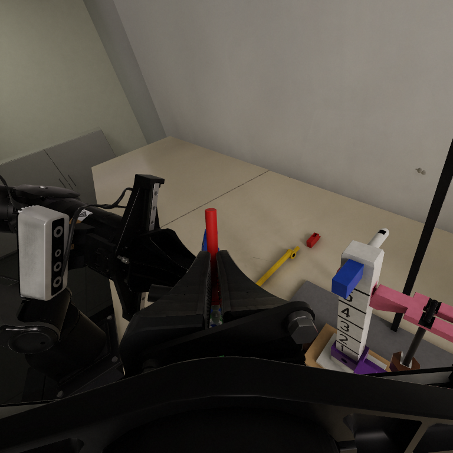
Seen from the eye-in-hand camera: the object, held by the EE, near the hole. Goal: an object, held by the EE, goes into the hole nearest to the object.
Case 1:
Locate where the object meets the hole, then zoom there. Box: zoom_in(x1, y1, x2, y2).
zoom_in(160, 250, 260, 350)
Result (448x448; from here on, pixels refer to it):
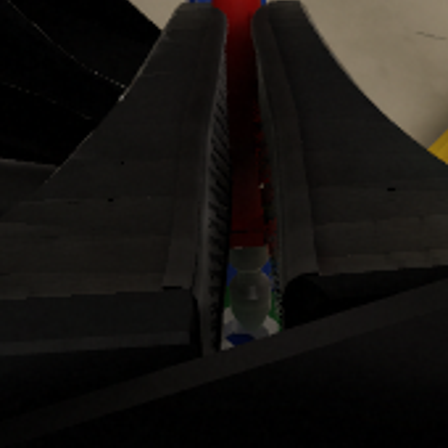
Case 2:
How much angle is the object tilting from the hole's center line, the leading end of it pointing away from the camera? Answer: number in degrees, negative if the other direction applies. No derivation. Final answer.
4
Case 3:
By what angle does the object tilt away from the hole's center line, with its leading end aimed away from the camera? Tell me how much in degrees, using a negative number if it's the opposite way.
4
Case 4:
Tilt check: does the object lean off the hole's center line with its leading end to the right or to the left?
Right
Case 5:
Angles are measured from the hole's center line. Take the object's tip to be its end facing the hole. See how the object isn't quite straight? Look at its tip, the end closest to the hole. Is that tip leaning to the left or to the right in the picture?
Right
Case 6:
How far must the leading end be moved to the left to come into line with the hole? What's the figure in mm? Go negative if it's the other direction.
0.4
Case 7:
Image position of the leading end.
[251, 324]
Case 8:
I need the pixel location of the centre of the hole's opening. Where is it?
[246, 334]
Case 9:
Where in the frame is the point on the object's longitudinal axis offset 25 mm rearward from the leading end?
[245, 184]
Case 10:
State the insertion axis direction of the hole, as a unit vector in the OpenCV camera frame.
[-0.22, 0.92, 0.32]
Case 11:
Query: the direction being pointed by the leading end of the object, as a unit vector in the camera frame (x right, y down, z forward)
[0.02, 0.93, 0.36]
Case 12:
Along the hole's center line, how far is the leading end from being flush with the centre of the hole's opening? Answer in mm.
1.9 mm
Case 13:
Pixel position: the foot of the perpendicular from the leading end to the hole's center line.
[249, 324]
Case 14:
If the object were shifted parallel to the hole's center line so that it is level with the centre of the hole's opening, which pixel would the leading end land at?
[249, 335]
